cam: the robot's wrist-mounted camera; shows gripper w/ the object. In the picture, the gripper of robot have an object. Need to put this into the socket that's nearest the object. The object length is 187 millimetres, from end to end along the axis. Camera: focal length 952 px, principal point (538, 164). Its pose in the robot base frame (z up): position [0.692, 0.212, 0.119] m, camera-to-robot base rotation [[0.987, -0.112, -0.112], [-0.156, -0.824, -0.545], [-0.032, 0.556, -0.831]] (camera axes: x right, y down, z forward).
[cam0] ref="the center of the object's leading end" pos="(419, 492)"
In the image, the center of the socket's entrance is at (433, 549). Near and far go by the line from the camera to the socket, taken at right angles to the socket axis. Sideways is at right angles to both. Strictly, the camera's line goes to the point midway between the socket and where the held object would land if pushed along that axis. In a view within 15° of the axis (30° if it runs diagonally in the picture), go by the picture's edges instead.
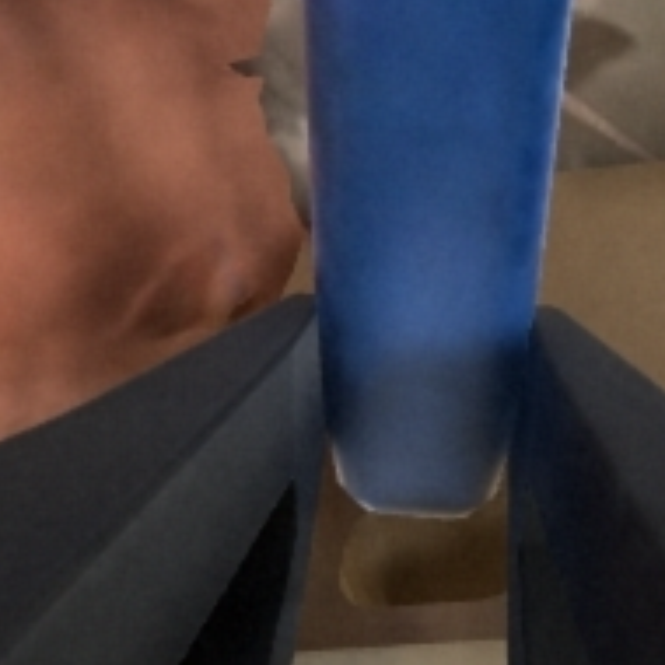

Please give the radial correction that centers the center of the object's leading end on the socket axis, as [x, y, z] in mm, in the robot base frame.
[-0.6, 0.0, -0.1]
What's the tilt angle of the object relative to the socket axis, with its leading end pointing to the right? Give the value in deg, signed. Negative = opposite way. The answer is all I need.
-11
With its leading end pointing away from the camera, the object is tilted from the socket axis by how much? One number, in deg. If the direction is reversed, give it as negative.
13
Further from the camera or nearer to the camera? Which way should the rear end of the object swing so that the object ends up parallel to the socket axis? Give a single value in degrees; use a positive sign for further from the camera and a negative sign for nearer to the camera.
13
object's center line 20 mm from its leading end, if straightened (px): (363, 334)
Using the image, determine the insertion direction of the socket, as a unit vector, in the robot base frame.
[0.00, -1.00, 0.00]
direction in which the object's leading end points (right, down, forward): [-0.11, 0.75, 0.65]
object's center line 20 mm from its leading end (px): (425, 357)
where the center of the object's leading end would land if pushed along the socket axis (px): (439, 549)
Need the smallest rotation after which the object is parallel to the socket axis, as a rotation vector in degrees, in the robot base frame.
[-7, 0, 15]
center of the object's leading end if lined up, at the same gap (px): (413, 491)
